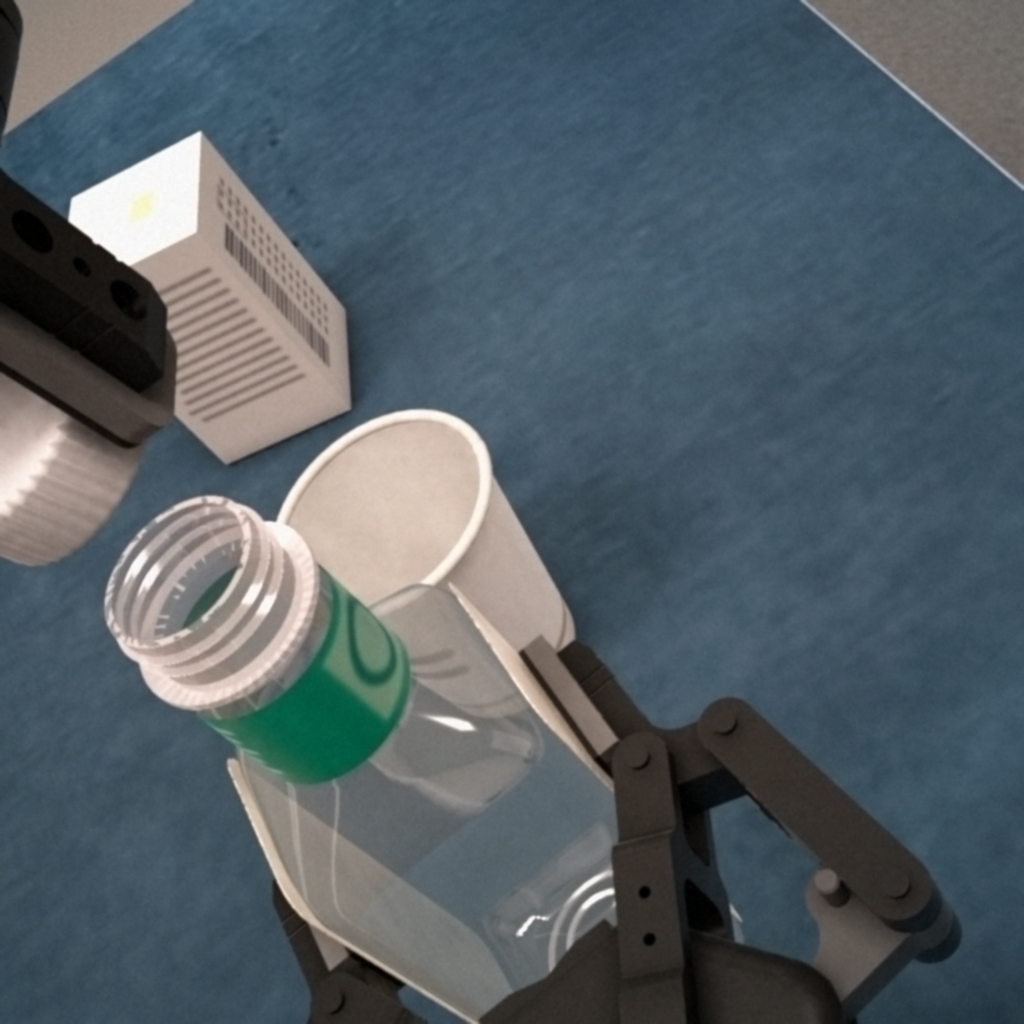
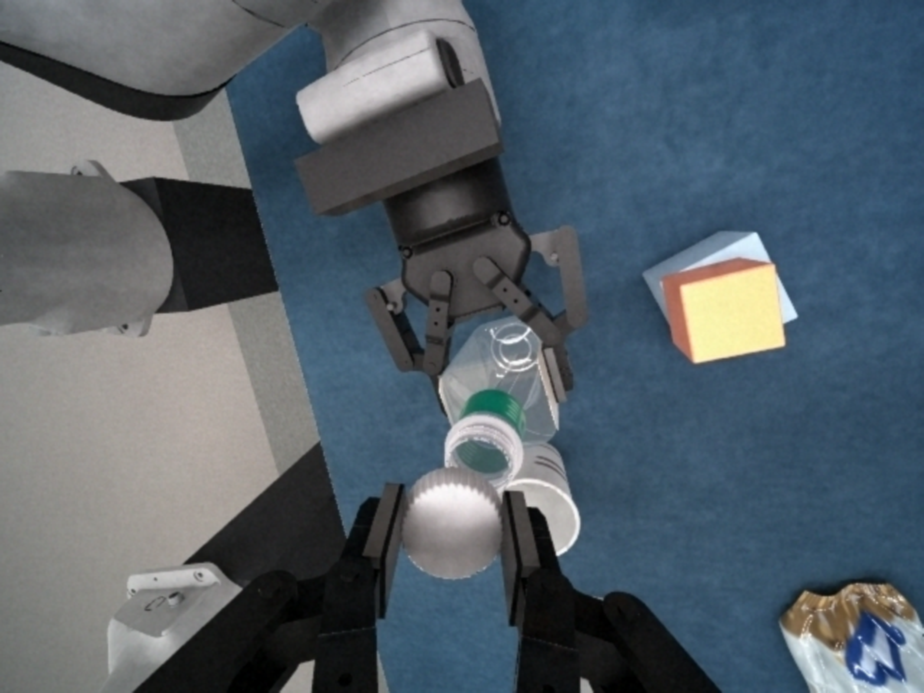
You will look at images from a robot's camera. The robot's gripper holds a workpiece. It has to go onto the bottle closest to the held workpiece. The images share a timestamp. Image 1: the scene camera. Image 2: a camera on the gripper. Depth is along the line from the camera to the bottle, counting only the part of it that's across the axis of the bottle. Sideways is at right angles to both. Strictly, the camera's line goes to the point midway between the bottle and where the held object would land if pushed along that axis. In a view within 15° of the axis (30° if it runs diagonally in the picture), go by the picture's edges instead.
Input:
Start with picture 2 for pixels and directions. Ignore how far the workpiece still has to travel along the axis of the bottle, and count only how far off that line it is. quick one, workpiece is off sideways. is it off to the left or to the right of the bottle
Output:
to the left
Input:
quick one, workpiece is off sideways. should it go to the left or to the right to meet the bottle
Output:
to the right
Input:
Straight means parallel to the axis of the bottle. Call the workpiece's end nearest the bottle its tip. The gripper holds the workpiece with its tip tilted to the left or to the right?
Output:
The tip is tilted to the left.
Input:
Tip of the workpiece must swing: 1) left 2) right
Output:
2
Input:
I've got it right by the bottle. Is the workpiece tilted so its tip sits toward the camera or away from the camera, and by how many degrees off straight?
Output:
Tip away from the camera, 10°
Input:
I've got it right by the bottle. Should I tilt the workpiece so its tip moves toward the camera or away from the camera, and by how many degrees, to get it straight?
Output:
Tip toward the camera, 10°
